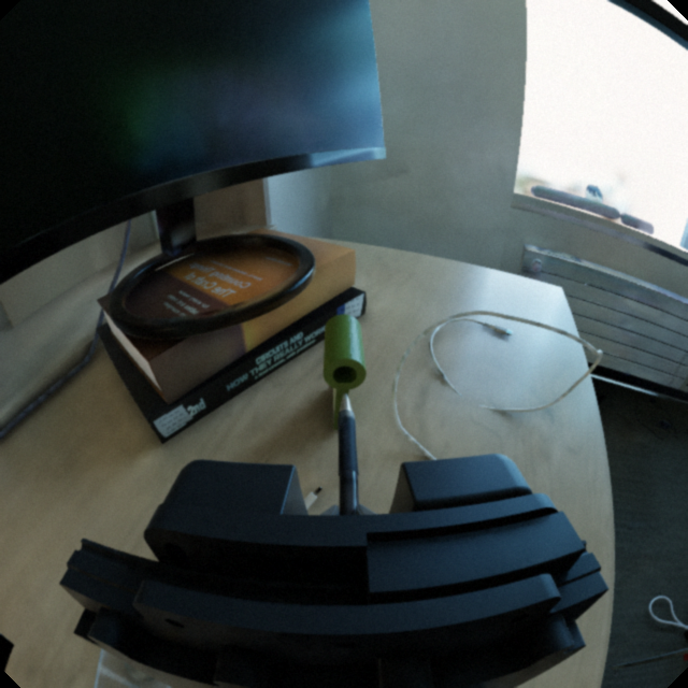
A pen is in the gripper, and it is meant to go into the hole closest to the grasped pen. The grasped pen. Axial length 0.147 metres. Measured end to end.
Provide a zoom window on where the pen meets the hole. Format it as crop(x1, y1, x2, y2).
crop(270, 350, 380, 460)
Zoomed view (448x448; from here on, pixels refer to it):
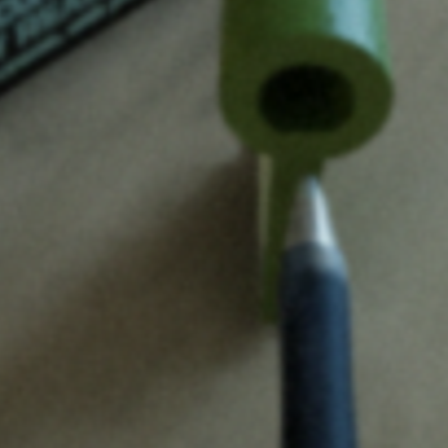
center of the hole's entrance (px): (306, 101)
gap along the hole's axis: 8 mm
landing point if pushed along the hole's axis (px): (307, 146)
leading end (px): (308, 181)
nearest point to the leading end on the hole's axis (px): (307, 136)
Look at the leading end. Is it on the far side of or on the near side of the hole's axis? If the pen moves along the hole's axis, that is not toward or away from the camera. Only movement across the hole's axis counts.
far side
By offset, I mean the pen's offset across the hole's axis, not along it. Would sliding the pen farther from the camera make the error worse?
Yes
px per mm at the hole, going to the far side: 4.7
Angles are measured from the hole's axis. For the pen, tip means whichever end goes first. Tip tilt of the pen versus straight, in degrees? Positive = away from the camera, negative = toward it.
-2°
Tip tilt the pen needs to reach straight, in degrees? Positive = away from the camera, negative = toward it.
+2°
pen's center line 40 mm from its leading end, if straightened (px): (316, 389)
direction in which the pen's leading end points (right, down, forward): [-0.01, -0.63, 0.77]
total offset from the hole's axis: 10 mm
